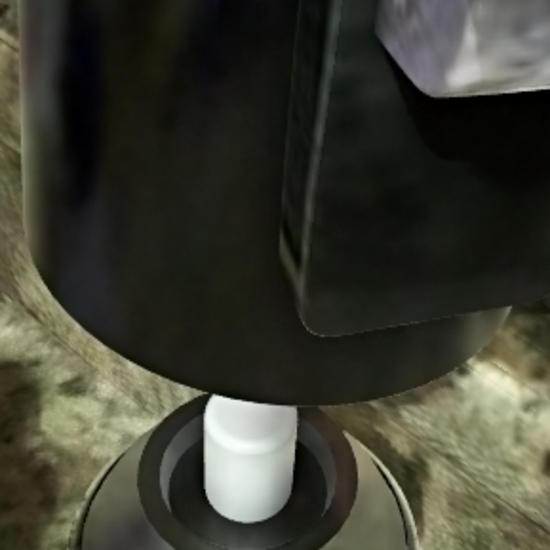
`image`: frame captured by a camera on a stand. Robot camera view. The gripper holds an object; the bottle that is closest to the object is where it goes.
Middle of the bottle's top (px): (251, 410)
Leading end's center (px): (279, 215)
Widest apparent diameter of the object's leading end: 501 px
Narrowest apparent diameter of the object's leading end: 327 px
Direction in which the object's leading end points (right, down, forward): [-0.17, 0.73, 0.67]
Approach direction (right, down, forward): [-0.09, 0.71, 0.70]
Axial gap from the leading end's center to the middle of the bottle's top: 35.7 mm
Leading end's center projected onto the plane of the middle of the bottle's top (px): (267, 422)
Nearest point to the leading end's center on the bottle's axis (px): (259, 202)

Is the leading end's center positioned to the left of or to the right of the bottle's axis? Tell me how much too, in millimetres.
2.2 mm right

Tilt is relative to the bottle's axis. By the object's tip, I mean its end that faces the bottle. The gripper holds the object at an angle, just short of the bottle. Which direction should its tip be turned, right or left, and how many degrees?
Right, 5 degrees

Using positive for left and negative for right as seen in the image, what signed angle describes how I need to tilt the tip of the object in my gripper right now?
-5°

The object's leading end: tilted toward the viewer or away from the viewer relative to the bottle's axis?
Toward

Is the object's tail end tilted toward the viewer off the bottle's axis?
No

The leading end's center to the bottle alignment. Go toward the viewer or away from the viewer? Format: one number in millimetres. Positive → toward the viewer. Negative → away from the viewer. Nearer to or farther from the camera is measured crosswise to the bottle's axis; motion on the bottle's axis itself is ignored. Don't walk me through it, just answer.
-1.8

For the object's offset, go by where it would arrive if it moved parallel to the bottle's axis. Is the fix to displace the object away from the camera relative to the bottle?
Yes
